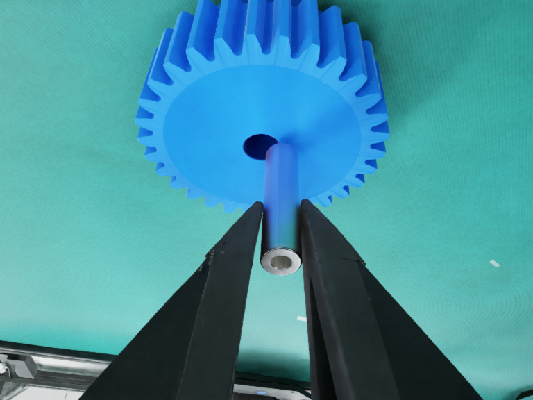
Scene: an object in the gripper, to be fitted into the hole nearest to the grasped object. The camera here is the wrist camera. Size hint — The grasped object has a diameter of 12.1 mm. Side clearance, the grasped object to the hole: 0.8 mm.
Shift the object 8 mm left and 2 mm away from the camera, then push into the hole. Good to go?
No. Swing the object's back end 12 deg away from the camera, pivoting on its leading end. Then make that move, and guide it straight in.
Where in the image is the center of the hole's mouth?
(261, 147)
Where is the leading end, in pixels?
(281, 155)
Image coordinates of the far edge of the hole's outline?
(261, 159)
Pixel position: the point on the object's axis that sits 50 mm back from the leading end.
(281, 253)
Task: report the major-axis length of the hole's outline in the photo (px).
35 px
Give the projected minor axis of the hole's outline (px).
25 px
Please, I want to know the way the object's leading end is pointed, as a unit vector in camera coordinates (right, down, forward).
[0.03, -0.65, 0.76]
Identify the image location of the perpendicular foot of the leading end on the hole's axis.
(261, 158)
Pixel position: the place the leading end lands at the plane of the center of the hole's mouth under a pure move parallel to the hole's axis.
(281, 145)
